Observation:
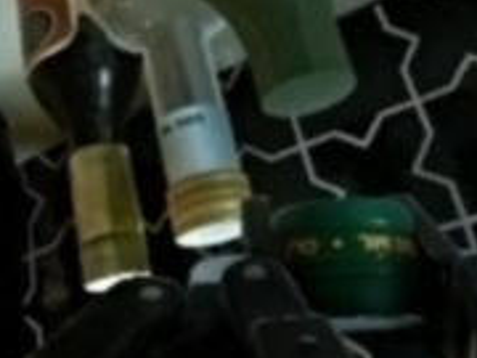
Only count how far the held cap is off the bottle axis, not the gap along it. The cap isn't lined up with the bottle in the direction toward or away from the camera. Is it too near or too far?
Too near
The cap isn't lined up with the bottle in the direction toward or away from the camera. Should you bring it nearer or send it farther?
Farther
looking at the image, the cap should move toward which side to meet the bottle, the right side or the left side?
the right side
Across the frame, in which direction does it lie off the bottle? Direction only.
left
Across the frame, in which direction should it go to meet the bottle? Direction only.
right
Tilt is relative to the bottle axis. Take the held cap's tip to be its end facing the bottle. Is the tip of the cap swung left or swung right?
It's swung right.
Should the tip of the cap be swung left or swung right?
It should be swung left.
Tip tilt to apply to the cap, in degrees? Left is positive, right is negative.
+11.4°
